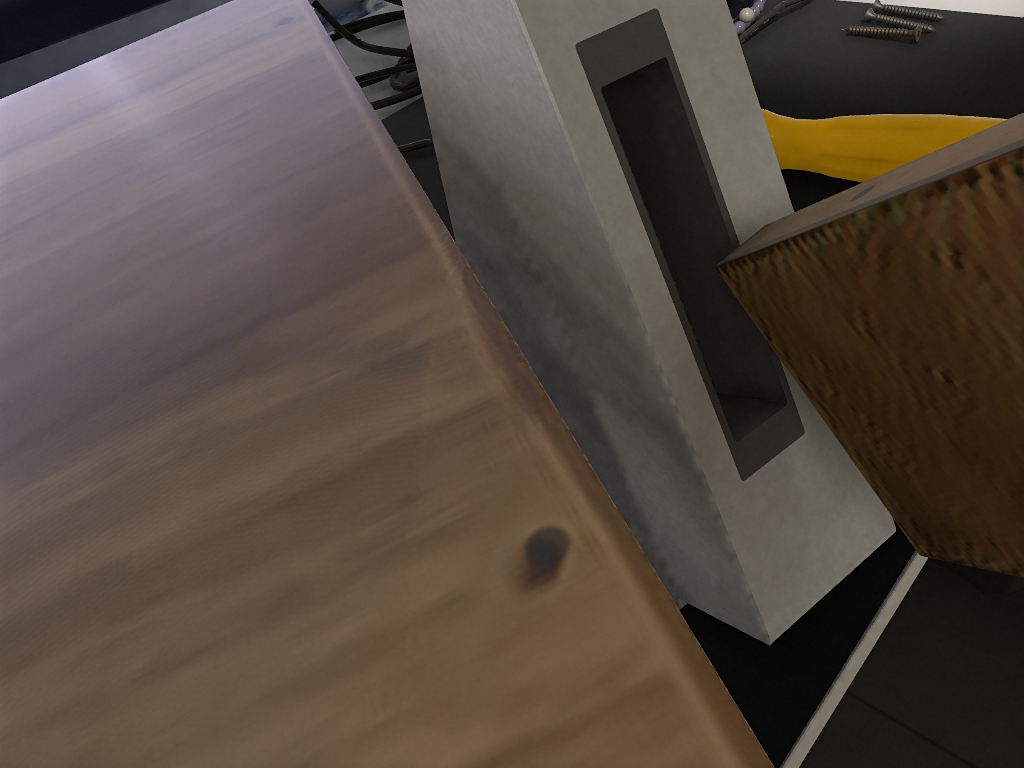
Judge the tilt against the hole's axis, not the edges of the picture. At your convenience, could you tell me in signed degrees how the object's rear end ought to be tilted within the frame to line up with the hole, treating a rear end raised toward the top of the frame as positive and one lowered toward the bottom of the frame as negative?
-8°
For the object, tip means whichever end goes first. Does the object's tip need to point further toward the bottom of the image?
No
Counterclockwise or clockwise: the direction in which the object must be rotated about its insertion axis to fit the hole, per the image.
clockwise
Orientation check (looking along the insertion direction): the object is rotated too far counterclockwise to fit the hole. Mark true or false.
True
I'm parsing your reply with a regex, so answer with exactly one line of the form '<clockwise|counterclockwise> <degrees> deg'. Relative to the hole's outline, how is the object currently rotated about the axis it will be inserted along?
counterclockwise 8 deg
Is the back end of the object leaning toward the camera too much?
Yes
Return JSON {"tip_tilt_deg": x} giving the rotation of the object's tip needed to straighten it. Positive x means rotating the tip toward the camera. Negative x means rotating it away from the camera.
{"tip_tilt_deg": 13}
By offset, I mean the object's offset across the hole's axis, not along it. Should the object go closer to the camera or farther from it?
Closer
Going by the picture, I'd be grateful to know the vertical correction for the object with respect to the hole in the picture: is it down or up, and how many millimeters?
Up, 22 mm
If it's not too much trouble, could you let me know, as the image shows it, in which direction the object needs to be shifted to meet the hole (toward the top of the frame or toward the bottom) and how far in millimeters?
Toward the top of the frame, 22 mm
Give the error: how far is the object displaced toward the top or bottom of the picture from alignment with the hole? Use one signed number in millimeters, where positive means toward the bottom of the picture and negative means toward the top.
+22 mm
